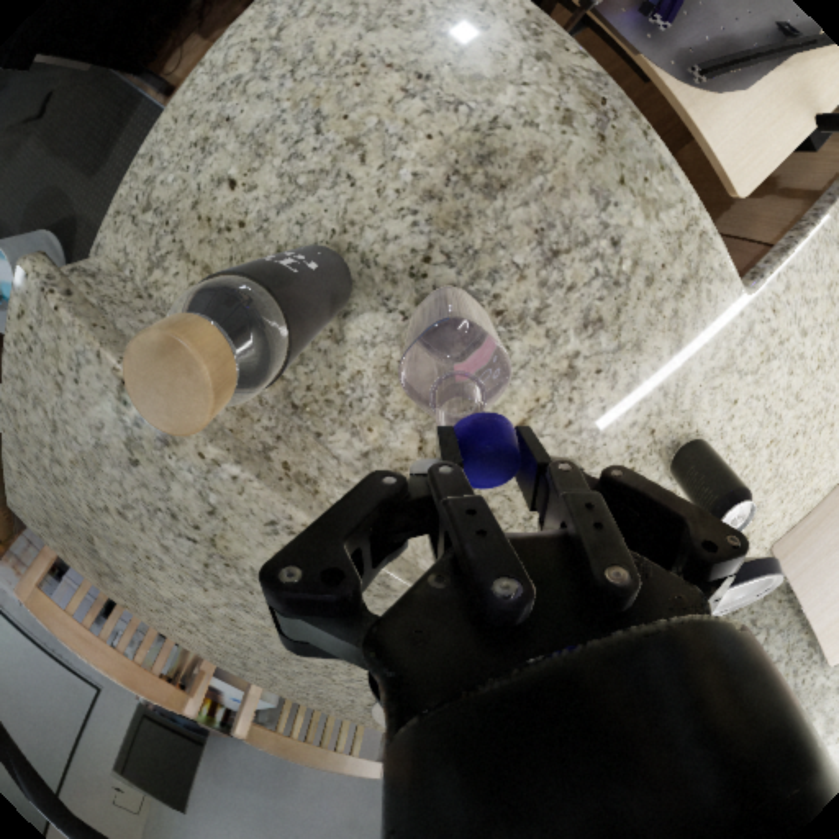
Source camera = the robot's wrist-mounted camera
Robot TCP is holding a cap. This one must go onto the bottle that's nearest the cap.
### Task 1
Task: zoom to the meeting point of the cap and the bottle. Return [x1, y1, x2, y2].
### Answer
[360, 350, 530, 520]
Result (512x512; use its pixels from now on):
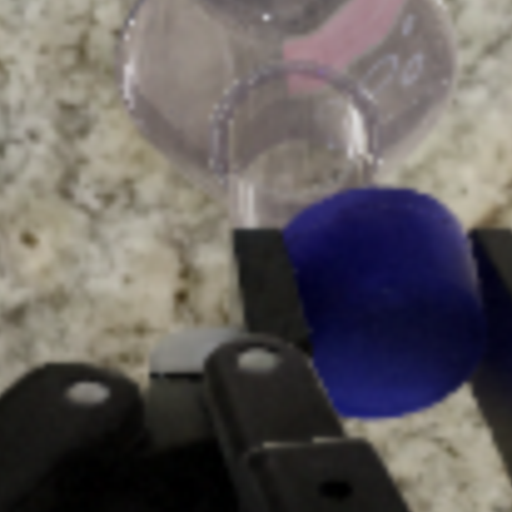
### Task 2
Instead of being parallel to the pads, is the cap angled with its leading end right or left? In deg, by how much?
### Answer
0°
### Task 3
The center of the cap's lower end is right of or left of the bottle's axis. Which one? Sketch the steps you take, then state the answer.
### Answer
Leading end at [368, 262], bottle at [302, 198]
Gap along the axis ≈ 25.4 mm
Pushed straight on, it lands at [353, 180]
Its miss has a component of 53.4 px right
Scale that way ≈ 6.02 px/mm
Offset = 53.4 / 6.02 = 8.9 mm
So: right
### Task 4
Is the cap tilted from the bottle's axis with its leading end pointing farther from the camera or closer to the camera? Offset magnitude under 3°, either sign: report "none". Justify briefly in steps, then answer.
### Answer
Leading end at [368, 262]
10 mm back along its center line: [377, 311]
If it were straight, that would be at [375, 300]
The difference has a component of 12.7 px farther from the camera
At about 5.86 px/mm, that's 12.7 / 5.86 = 2.2 mm
Its tail end leans asin(2.2 / 10) = 13° that way, so its leading end points closer to the camera
So: closer
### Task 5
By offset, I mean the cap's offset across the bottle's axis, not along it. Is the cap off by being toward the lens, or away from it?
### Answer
Toward the lens, 2.0 mm.
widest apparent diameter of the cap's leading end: 203 px
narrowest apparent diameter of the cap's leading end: 143 px
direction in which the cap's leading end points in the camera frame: [-0.01, -0.67, 0.75]
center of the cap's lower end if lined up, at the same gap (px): [310, 282]
